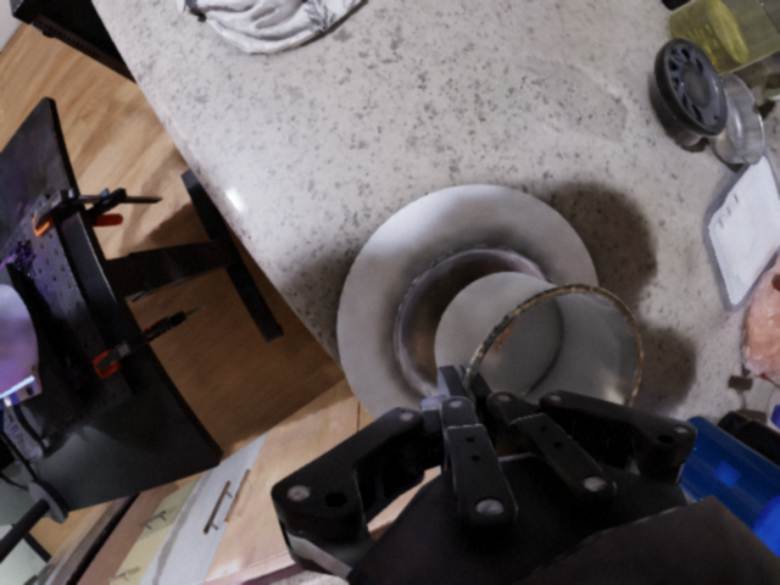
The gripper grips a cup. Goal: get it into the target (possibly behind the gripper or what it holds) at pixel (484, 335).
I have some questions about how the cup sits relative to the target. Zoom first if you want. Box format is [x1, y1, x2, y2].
[320, 140, 630, 450]
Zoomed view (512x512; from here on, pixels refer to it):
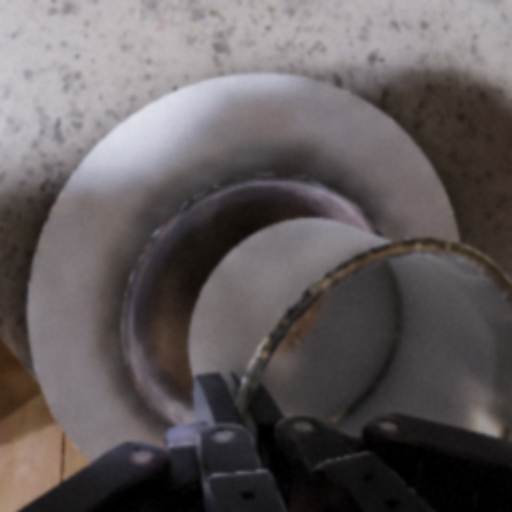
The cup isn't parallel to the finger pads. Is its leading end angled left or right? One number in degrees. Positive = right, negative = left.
-2.3
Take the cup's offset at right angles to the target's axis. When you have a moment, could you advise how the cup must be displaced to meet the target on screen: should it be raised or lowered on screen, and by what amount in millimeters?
Lowered, 5.6 mm
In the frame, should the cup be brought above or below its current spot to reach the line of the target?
Below
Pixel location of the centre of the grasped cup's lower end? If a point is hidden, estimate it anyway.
(300, 333)
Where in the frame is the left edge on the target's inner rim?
(126, 327)
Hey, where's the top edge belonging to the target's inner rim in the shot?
(277, 178)
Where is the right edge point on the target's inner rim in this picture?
(394, 317)
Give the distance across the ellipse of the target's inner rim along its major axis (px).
283 px
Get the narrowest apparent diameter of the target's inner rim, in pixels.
254 px
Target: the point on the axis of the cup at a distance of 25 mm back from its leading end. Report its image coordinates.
(326, 355)
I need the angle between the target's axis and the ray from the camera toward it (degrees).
25.4°
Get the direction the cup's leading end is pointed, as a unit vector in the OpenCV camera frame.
[-0.07, -0.18, 0.98]
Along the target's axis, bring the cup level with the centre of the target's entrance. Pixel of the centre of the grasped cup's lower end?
(275, 311)
